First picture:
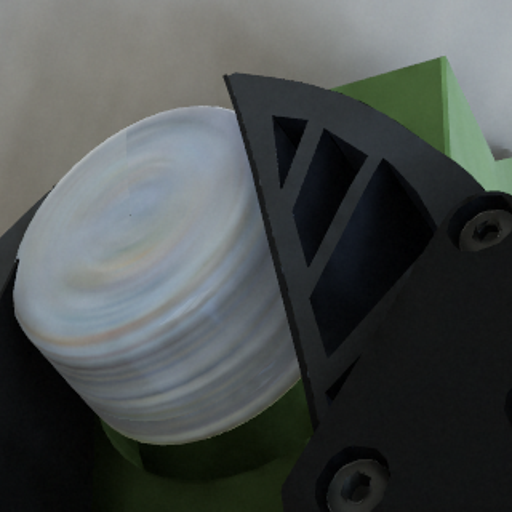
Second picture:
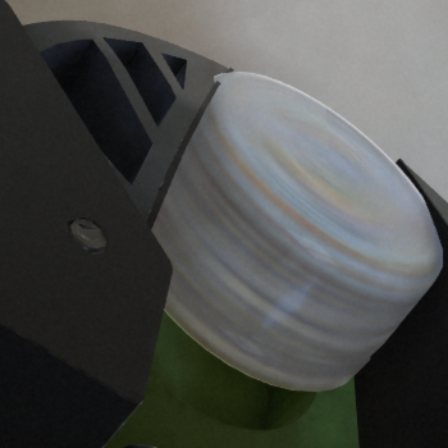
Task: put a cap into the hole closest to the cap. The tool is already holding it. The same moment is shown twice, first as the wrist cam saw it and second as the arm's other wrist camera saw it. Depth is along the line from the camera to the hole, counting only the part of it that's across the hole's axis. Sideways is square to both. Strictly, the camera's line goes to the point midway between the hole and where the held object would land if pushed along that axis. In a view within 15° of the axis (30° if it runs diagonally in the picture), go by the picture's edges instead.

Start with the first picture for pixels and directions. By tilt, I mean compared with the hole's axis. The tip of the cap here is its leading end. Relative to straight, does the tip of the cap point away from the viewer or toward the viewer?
toward

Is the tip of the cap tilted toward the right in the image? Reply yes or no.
yes

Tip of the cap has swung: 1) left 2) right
2

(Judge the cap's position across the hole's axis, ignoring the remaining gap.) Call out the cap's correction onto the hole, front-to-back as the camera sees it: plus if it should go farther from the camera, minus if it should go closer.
+2.4 mm

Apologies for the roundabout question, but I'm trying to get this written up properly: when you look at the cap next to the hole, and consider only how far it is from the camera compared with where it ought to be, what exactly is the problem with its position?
It's too close to the camera
